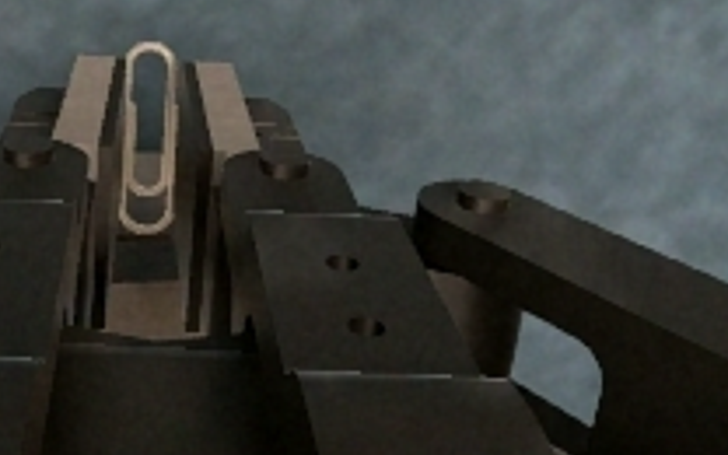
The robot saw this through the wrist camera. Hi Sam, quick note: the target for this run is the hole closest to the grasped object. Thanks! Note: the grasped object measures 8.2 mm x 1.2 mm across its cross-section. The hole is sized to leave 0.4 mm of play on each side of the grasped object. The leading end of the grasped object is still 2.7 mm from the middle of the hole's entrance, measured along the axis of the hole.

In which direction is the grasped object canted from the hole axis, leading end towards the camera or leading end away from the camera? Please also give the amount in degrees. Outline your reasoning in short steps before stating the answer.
Leading end at (144, 233)
20 mm back along its center line: (151, 102)
If it were straight, that would be at (151, 102)
The difference has a component of 0.4 px away from the camera
At about 2.34 px/mm, that's 0.4 / 2.34 = 0.2 mm
Its back end leans asin(0.2 / 20) = 1° that way, so its leading end points towards the camera
Answer: towards, 1°
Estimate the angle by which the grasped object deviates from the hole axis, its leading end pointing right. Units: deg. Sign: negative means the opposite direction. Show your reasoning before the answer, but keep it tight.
Leading end at (144, 233)
20 mm back along its center line: (151, 102)
If it were straight, that would be at (151, 102)
The difference has a component of 0.1 px right
At about 7.24 px/mm, that's 0.1 / 7.24 = 0.0 mm
Its back end leans asin(0.0 / 20) = 0° that way
Answer: 0
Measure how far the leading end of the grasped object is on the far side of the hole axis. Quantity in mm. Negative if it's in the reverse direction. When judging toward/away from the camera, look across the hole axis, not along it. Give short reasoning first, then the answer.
Leading end at (144, 233), hole at (143, 237)
Gap along the axis ≈ 2.7 mm
Pushed straight in, it lands at (143, 249)
Its miss has a component of 11.9 px towards the camera
Scale that way ≈ 3.0 px/mm
Offset = 11.9 / 3.0 = 4.0 mm
Answer: -4.0
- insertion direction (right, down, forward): [-0.05, 0.92, 0.38]
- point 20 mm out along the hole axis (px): (150, 111)
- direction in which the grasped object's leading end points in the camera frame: [-0.06, 0.93, 0.37]
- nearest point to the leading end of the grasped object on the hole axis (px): (144, 221)
